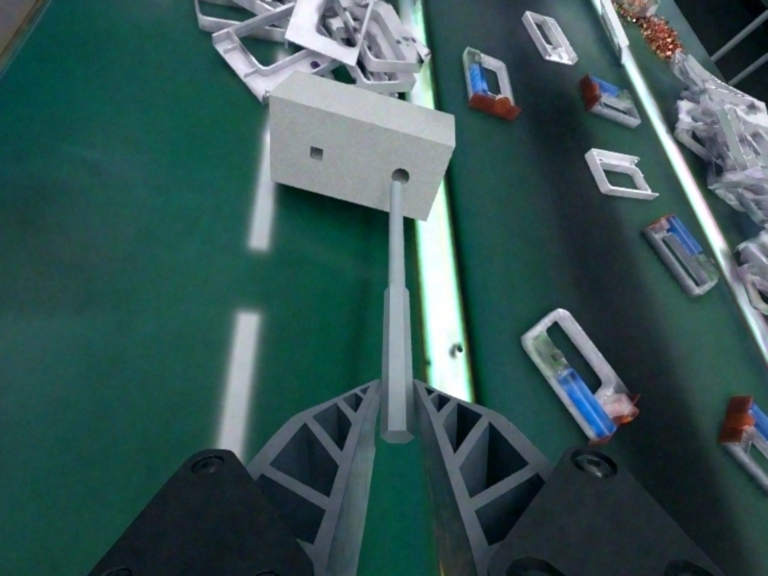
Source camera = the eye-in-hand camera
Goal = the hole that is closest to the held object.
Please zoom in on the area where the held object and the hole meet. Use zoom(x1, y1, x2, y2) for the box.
zoom(320, 110, 440, 230)
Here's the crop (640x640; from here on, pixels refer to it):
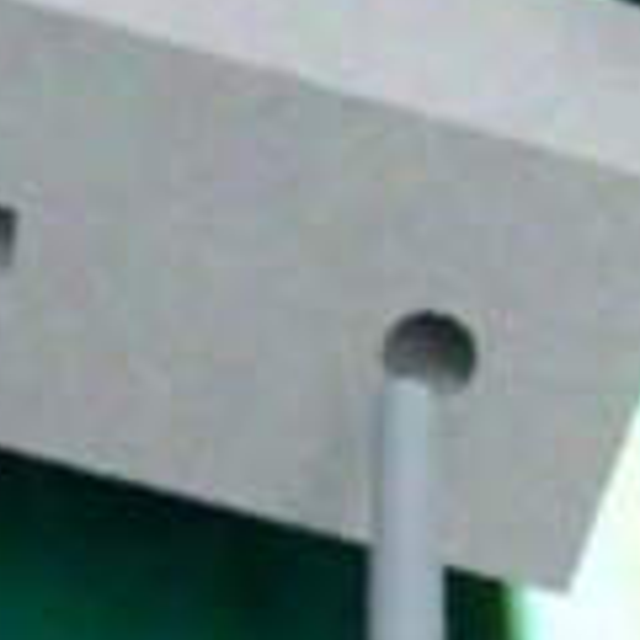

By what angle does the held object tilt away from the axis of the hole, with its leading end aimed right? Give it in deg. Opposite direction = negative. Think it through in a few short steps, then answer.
Leading end at (405, 407)
30 mm back along its center line: (405, 553)
If it were straight, that would be at (373, 557)
The difference has a component of 31.2 px right
At about 10.06 px/mm, that's 31.2 / 10.06 = 3.1 mm
Its back end leans asin(3.1 / 30) = 6° that way, so its leading end points left
Final answer: -6

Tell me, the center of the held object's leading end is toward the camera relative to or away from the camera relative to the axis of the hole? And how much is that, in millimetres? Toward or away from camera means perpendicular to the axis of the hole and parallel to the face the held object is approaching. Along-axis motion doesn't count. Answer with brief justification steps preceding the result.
Leading end at (405, 407), hole at (429, 356)
Gap along the axis ≈ 29.4 mm
Pushed straight in, it lands at (430, 286)
Its miss has a component of 68.2 px toward the camera
Scale that way ≈ 7.62 px/mm
Offset = 68.2 / 7.62 = 9.0 mm
Final answer: toward, 9.0 mm

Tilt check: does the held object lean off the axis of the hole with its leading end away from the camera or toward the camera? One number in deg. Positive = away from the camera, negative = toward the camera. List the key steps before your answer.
If it were straight, the held object would be seen about 29° from end-on
It's seen about 28° from end-on
Its back end leans 29 - 28 = 1° toward the camera, so its leading end points away from the camera
Final answer: +1
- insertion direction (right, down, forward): [0.13, -0.70, 0.70]
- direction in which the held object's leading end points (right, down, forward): [0.02, -0.70, 0.72]
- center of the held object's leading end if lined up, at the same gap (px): (405, 479)
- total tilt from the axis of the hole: 6°
